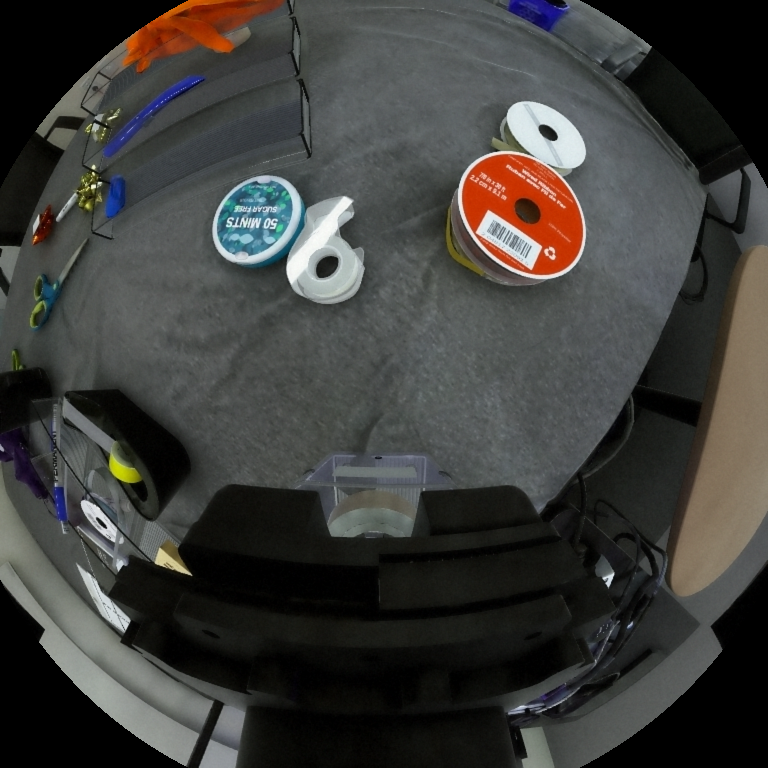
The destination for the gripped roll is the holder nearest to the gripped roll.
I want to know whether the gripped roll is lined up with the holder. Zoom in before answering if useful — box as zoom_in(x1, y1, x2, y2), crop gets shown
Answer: zoom_in(210, 320, 540, 650)
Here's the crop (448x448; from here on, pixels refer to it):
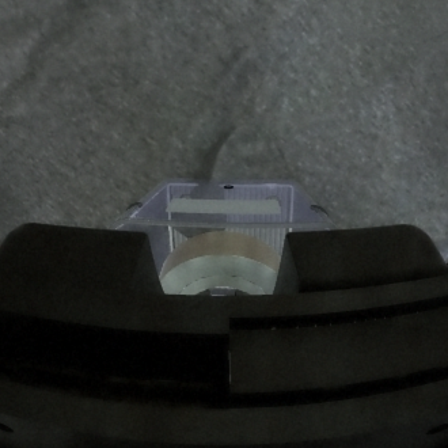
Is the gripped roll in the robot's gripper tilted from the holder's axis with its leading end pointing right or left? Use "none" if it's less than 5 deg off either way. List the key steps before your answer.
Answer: Leading end at (224, 285)
10 mm back along its center line: (224, 300)
If it were straight, that would be at (223, 300)
The difference has a component of 0.5 px right
At about 2.57 px/mm, that's 0.5 / 2.57 = 0.2 mm
Its rear end leans asin(0.2 / 10) = 1° that way, so its leading end points left
Answer: none
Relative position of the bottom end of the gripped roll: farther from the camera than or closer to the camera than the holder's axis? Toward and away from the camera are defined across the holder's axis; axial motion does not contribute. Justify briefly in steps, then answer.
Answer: Leading end at (224, 285), holder at (224, 314)
Gap along the axis ≈ 9.8 mm
Pushed straight in, it lands at (225, 272)
Its miss has a component of 42.0 px closer to the camera
Scale that way ≈ 1.68 px/mm
Offset = 42.0 / 1.68 = 25.0 mm
Answer: closer
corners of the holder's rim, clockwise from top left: (111, 222), (337, 226), (316, 376), (136, 371)
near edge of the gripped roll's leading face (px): (228, 230)
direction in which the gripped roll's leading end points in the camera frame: [0.00, -0.14, 0.99]
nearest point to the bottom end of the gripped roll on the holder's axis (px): (223, 328)
